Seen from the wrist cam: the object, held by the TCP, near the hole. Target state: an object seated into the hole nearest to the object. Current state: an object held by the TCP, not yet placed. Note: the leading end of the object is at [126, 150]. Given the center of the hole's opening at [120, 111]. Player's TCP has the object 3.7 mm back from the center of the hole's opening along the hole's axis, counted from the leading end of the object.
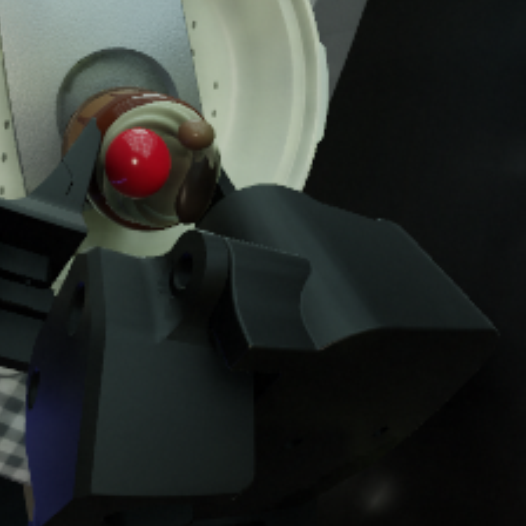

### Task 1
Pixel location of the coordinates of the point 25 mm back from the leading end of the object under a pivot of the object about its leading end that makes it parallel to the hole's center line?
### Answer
[142, 151]

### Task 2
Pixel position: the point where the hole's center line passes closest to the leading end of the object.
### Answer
[122, 111]

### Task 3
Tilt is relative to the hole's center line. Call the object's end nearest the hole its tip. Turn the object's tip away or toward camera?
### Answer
toward

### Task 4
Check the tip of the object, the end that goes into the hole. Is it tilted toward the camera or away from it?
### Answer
Away from it

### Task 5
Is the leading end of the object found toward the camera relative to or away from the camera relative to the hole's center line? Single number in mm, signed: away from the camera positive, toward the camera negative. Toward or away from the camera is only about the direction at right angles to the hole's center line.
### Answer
+0.7

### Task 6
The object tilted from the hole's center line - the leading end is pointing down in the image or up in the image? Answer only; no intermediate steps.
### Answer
up

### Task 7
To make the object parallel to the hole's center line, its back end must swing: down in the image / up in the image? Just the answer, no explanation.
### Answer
up
